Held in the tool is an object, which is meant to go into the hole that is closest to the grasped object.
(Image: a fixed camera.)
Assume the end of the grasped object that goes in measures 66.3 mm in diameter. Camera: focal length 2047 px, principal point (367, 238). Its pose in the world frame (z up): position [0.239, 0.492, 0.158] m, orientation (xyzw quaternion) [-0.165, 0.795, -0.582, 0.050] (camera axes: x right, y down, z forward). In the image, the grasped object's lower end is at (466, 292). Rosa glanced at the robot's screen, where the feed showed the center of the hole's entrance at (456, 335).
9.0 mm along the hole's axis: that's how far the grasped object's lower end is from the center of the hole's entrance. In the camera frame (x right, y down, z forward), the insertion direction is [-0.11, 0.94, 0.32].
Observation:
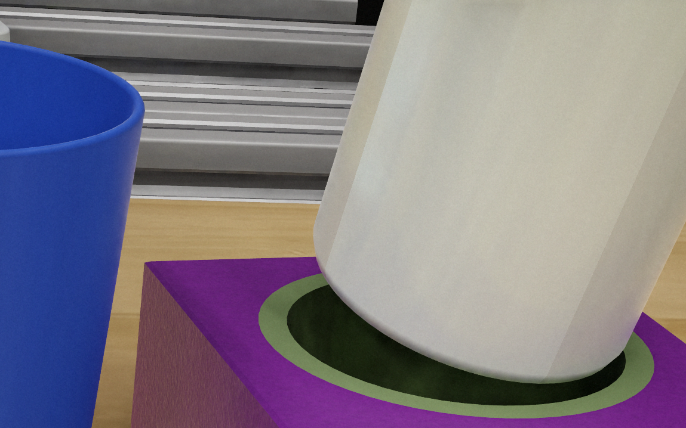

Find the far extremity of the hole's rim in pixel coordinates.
(464, 279)
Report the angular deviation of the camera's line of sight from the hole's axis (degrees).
69
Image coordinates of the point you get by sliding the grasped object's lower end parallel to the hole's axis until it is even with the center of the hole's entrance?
(460, 335)
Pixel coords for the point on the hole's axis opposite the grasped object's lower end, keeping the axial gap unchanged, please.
(462, 292)
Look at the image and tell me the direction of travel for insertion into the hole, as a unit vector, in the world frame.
[0.00, 0.00, -1.00]
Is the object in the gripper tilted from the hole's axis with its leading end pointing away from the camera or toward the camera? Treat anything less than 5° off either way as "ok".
Away
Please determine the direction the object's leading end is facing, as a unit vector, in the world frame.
[0.24, -0.10, -0.97]
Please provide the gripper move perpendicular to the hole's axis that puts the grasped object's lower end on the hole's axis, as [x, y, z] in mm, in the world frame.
[0.6, 0.7, 0.0]
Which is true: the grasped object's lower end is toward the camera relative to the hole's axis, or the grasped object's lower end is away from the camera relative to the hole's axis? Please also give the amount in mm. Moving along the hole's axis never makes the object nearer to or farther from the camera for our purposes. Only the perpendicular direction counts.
1 mm away
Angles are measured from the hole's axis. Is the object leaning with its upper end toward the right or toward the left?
Its upper end is leaning toward the right.
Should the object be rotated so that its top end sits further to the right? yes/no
no
